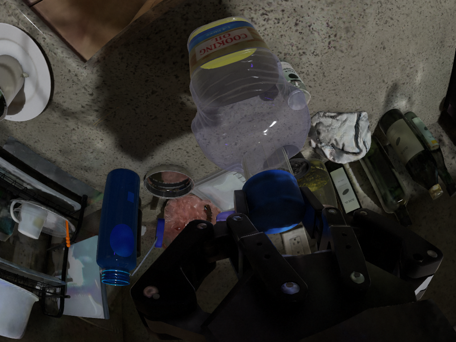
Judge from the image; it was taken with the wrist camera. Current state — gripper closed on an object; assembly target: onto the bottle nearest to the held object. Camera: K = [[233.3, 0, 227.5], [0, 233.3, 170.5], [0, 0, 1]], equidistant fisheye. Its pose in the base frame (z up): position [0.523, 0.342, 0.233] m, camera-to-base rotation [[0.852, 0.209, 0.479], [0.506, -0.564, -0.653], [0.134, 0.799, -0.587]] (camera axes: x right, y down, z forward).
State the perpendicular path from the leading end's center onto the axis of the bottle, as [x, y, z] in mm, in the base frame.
[1.4, 1.9, 0.0]
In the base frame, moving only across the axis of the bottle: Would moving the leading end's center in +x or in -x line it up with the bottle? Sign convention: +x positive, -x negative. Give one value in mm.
1.4
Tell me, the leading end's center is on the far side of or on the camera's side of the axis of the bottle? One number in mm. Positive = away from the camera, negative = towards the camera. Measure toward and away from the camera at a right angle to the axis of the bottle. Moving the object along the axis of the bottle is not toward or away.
0.3
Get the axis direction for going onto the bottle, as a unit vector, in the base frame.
[0.00, 0.00, -1.00]
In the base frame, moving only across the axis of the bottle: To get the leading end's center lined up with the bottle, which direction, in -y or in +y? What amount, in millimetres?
1.9 mm +y
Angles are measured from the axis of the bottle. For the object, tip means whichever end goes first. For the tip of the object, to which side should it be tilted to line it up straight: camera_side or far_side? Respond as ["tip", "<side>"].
["tip", "camera_side"]
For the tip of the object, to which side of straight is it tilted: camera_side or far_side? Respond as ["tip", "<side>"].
["tip", "far_side"]
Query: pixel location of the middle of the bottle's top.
[270, 181]
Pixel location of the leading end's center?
[269, 188]
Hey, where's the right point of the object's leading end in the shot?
[296, 181]
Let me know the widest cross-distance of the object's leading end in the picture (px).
56
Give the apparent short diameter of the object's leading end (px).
36
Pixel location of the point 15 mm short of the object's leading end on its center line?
[273, 205]
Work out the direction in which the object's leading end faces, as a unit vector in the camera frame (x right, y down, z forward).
[-0.07, -0.71, 0.70]
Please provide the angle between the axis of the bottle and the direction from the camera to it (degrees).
59
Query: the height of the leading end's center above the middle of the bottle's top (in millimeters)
5.7
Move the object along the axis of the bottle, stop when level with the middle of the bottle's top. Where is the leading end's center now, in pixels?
[267, 182]
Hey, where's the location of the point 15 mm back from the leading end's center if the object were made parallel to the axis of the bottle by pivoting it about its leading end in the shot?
[274, 206]
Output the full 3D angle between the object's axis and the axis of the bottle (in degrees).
9
